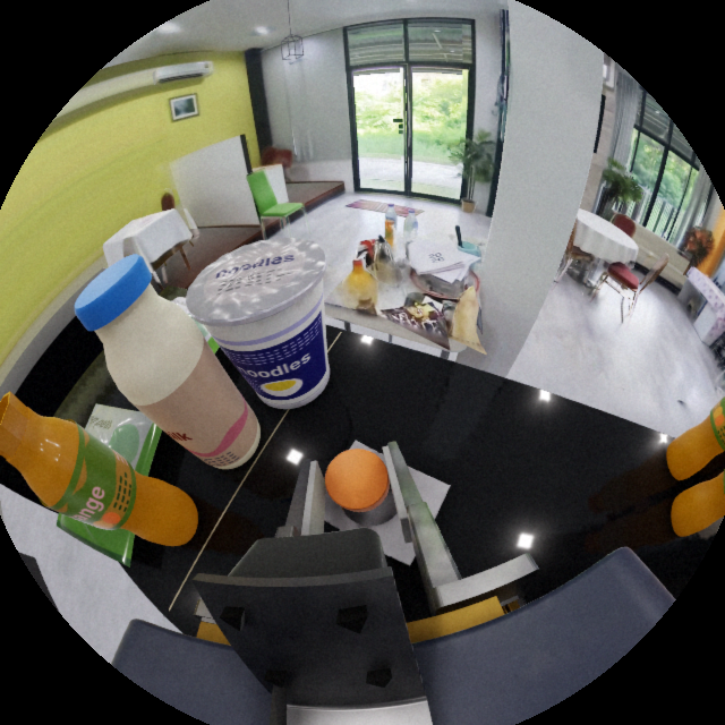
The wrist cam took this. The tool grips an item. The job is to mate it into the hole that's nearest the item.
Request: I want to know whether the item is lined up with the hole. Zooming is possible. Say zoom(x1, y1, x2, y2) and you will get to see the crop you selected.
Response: zoom(310, 430, 450, 570)
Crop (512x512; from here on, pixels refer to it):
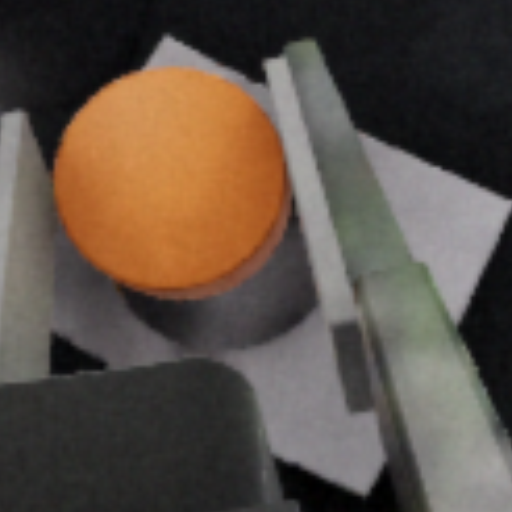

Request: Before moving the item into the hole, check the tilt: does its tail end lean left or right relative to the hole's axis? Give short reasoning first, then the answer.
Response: Lower end at (183, 196)
10 mm back along its center line: (174, 185)
If it were straight, that would be at (179, 179)
The difference has a component of 4.6 px left
At about 7.08 px/mm, that's 4.6 / 7.08 = 0.6 mm
Its tail end leans asin(0.6 / 10) = 3° that way, so its lower end points right
Final answer: left

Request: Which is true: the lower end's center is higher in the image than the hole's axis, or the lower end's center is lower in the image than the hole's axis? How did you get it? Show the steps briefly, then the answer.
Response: Lower end at (183, 196), hole at (222, 238)
Gap along the axis ≈ 5.6 mm
Pushed straight in, it lands at (185, 204)
Its miss has a component of 34.1 px up in the image
Scale that way ≈ 6.1 px/mm
Offset = 34.1 / 6.1 = 5.6 mm
Final answer: higher
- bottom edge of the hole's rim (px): (223, 351)
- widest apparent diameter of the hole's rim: 235 px
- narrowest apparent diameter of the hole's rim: 219 px
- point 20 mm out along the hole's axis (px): (219, 209)
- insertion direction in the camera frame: [0.05, 0.64, 0.77]
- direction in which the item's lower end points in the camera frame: [0.11, 0.57, 0.82]
